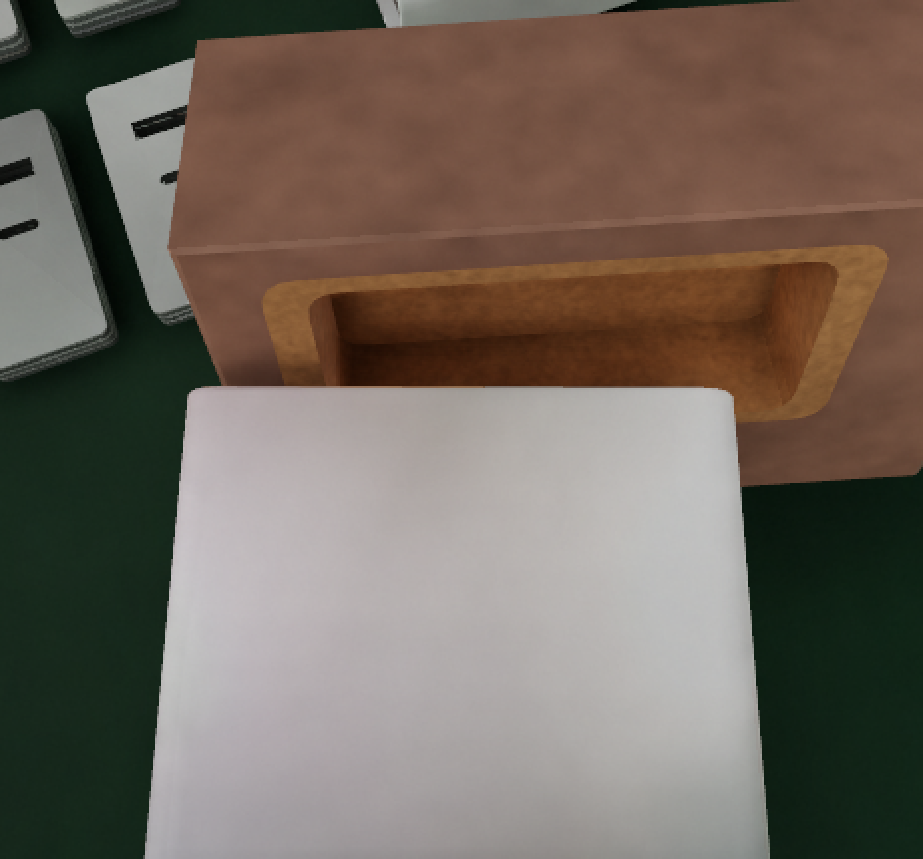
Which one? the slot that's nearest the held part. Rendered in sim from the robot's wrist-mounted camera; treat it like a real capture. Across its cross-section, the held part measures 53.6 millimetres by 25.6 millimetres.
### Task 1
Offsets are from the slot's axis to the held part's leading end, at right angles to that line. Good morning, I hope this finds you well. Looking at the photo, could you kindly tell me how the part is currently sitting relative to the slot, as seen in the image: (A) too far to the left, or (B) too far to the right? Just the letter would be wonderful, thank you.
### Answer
A
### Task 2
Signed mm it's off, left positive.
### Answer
12 mm
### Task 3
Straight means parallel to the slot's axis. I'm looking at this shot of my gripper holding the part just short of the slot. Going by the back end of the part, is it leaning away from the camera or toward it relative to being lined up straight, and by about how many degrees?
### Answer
Away from the camera, 15°
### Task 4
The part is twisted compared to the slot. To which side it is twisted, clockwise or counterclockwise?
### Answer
Clockwise
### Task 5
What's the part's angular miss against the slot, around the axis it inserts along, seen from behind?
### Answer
2 degrees clockwise
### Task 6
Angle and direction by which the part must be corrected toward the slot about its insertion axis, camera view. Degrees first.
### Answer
2° counterclockwise
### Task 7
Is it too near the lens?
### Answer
No
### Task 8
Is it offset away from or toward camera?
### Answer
Away
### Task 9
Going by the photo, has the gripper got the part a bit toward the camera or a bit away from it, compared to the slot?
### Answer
A bit away from the camera, 1 mm.
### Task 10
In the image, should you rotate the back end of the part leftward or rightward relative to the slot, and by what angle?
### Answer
Rightward, 5°
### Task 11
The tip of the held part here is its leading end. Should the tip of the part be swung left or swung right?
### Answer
It should be swung left.
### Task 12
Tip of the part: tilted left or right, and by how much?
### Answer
Right by 5°
